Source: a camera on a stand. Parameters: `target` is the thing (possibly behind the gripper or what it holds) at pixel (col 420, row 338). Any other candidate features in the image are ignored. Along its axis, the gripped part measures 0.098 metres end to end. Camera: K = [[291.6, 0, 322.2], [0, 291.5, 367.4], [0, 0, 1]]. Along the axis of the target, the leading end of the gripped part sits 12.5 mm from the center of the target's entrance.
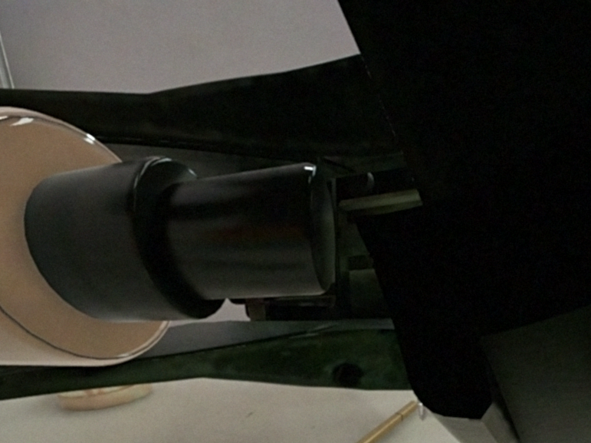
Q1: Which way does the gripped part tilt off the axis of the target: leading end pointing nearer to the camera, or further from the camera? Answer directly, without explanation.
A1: further
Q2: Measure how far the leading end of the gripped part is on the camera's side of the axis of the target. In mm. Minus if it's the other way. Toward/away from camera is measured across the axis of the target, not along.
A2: 0.2
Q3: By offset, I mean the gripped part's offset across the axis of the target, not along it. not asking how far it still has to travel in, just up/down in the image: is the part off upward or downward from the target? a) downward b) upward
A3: b
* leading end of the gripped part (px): [326, 233]
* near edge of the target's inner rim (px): [426, 356]
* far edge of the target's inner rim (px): [416, 327]
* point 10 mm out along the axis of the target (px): [349, 340]
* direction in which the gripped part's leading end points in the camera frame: [0.97, 0.01, -0.23]
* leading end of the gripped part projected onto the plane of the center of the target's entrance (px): [422, 221]
